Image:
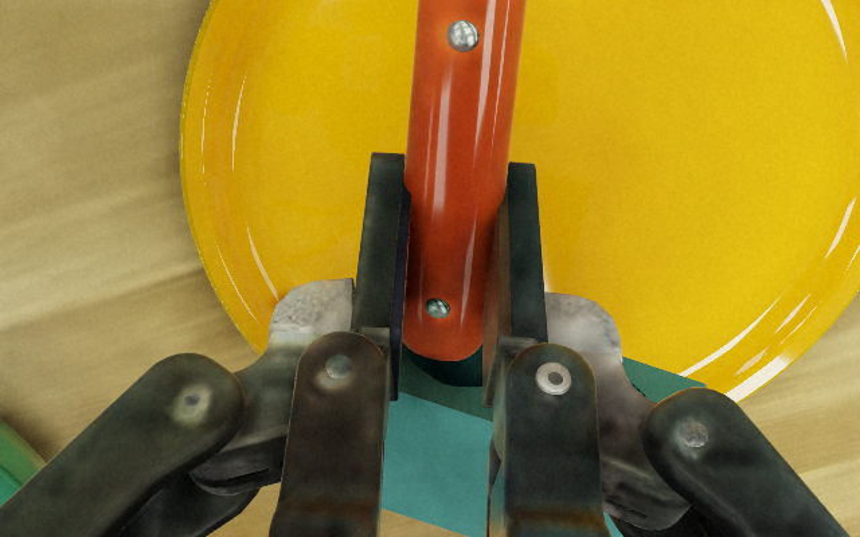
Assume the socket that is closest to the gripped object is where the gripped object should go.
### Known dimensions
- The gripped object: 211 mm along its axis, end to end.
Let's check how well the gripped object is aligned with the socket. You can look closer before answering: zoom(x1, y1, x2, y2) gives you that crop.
zoom(170, 80, 580, 490)
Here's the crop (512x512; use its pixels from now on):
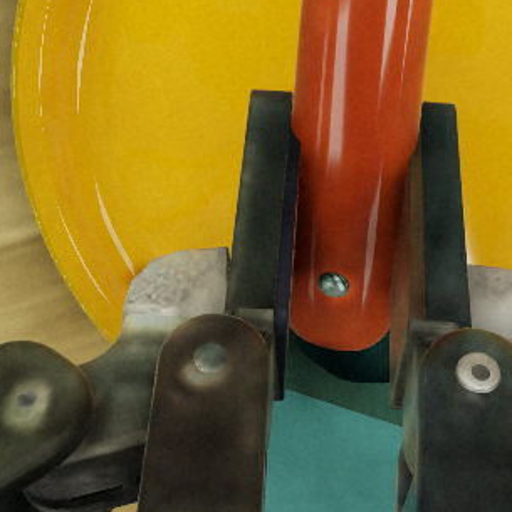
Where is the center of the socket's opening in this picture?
(353, 341)
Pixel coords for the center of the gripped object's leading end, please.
(335, 337)
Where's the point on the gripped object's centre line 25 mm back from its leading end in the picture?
(346, 212)
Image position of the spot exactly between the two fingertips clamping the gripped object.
(350, 141)
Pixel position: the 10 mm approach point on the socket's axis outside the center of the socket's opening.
(370, 302)
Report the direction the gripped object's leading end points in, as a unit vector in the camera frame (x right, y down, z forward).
[-0.05, 0.77, 0.63]
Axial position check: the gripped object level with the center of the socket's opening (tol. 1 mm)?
yes
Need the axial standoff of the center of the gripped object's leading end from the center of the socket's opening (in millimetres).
0.4
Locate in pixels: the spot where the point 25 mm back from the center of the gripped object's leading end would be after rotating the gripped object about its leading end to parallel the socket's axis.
(379, 232)
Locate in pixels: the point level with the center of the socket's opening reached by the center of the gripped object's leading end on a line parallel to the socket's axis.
(334, 339)
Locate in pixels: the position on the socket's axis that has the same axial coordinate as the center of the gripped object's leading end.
(354, 339)
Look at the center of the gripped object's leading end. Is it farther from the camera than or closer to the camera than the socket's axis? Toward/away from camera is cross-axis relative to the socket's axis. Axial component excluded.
closer
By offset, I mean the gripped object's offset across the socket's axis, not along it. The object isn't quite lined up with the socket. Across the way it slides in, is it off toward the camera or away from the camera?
toward
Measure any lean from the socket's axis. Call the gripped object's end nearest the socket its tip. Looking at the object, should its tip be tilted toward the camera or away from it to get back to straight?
away
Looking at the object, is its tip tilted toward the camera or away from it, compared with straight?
toward
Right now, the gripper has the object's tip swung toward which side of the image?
Right
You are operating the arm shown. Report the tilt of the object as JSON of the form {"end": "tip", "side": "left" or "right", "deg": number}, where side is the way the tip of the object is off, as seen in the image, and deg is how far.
{"end": "tip", "side": "right", "deg": 12.5}
